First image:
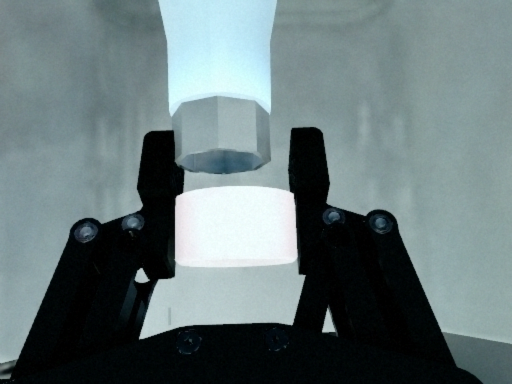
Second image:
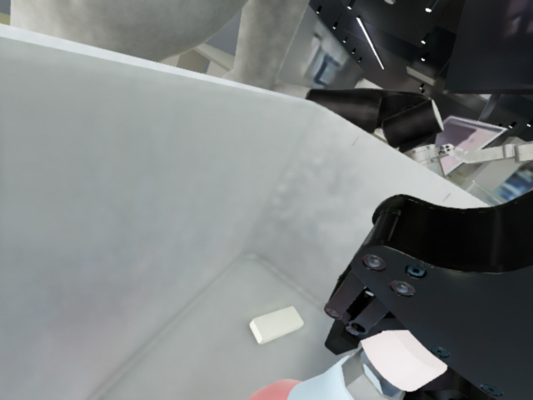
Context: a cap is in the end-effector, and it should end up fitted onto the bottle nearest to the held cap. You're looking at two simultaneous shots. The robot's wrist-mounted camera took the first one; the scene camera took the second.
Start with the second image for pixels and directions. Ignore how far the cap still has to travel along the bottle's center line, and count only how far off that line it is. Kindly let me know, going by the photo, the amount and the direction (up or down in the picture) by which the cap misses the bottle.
Up, 3.8 mm
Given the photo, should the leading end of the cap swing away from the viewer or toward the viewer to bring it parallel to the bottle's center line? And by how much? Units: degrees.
0 degrees
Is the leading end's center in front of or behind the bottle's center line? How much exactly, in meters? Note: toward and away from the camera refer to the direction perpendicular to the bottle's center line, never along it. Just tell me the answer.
behind, 0.0001 m
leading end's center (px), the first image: (235, 199)
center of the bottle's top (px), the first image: (221, 162)
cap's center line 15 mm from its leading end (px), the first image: (236, 259)
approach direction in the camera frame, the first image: [-0.03, -0.98, 0.21]
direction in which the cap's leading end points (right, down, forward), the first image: [-0.03, -0.98, 0.21]
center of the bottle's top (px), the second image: (381, 370)
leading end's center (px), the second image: (388, 351)
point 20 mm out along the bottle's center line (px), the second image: (413, 347)
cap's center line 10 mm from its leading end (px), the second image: (404, 339)
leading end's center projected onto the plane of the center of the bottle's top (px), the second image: (375, 362)
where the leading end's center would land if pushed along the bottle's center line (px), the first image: (234, 164)
